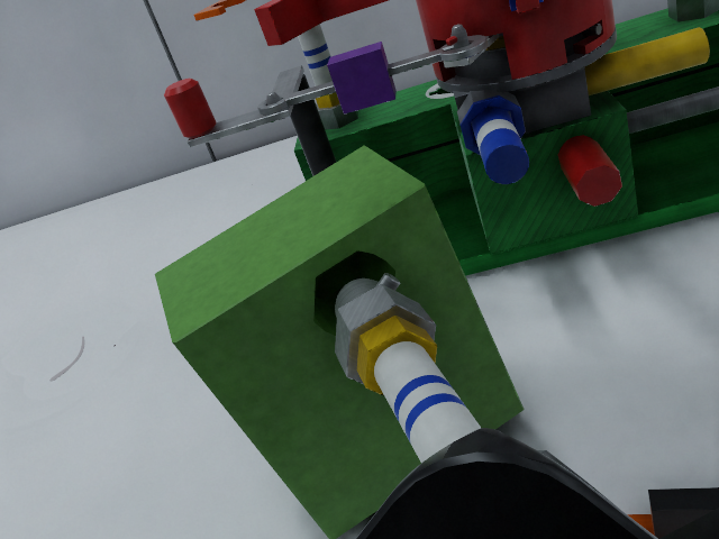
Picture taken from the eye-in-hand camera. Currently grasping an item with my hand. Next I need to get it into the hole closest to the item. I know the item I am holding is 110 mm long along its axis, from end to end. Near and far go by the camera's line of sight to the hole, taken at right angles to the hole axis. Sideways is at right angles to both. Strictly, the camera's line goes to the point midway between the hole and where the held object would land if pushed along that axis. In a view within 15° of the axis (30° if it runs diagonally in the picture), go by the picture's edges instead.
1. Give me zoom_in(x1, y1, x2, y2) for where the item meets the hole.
zoom_in(190, 140, 510, 460)
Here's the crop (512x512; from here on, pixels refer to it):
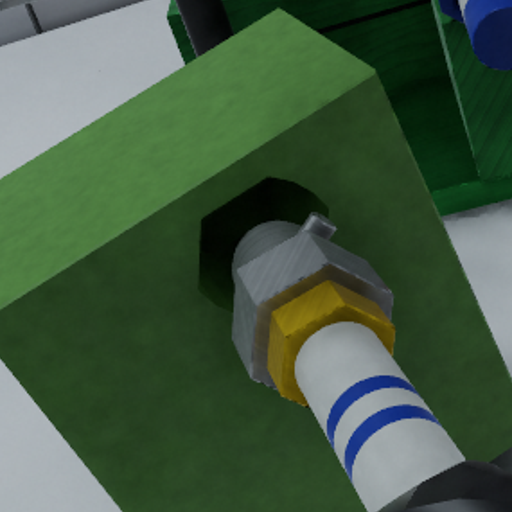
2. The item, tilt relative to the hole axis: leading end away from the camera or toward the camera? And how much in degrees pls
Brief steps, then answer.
Leading end at [272, 257]
50 mm back along its center line: [374, 418]
If it were straight, that would be at [405, 415]
The difference has a component of 16.6 px toward the camera
At about 5.44 px/mm, that's 16.6 / 5.44 = 3.1 mm
Its rear end leans asin(3.1 / 50) = 4° that way, so its leading end points away from the camera
Final answer: Away, 4 deg
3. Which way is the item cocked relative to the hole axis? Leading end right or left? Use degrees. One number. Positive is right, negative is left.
+4
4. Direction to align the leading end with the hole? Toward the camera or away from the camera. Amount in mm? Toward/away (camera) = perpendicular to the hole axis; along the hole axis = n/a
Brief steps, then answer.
Leading end at [272, 257], hole at [264, 249]
Gap along the axis ≈ 3.2 mm
Pushed straight in, it lands at [265, 249]
Its miss has a component of 1.3 px away from the camera
Scale that way ≈ 4.72 px/mm
Offset = 1.3 / 4.72 = 0.3 mm
Final answer: Toward, 0.3 mm
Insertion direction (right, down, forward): [-0.36, -0.39, 0.85]
